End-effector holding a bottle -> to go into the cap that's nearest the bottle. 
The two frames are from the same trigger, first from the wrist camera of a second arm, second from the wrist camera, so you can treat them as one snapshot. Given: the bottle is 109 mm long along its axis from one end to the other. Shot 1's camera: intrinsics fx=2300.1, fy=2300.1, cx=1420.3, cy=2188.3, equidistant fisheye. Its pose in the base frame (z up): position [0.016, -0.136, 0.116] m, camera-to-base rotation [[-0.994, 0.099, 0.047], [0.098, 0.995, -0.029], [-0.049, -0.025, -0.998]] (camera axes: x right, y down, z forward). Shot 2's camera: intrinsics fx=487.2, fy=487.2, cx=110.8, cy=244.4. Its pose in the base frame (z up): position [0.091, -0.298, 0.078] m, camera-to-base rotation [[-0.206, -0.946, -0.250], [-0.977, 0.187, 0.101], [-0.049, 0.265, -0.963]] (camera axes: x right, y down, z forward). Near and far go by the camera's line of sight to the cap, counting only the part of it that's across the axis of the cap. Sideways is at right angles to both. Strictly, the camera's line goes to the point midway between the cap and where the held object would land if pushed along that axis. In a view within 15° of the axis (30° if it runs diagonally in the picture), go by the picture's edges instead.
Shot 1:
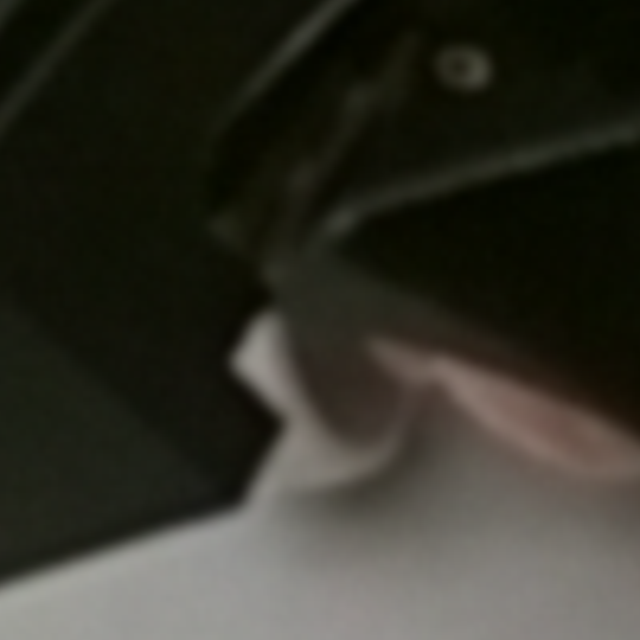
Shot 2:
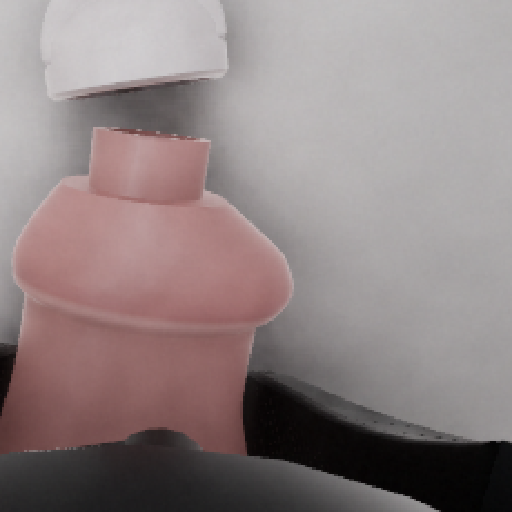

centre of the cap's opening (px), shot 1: (346, 319)
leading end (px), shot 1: (421, 274)
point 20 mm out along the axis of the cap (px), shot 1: (569, 261)
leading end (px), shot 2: (152, 133)
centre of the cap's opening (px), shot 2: (137, 89)
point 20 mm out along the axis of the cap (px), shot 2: (151, 210)
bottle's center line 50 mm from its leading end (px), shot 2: (116, 403)
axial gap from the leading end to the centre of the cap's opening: 7.2 mm
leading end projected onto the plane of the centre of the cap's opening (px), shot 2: (147, 87)
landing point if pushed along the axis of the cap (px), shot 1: (342, 296)
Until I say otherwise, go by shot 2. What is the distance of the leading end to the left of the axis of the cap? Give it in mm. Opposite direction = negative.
-1.6
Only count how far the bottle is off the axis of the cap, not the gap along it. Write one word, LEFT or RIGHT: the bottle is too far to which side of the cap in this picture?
RIGHT
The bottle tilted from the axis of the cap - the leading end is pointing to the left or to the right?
right
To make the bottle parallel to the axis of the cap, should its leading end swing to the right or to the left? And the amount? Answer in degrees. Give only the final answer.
left, 14°
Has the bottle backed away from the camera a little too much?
No
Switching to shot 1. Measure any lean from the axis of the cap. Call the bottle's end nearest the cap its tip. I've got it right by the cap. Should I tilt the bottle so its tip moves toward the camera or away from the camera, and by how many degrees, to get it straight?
Tip toward the camera, 12°
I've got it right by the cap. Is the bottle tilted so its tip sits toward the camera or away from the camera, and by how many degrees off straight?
Tip away from the camera, 12°
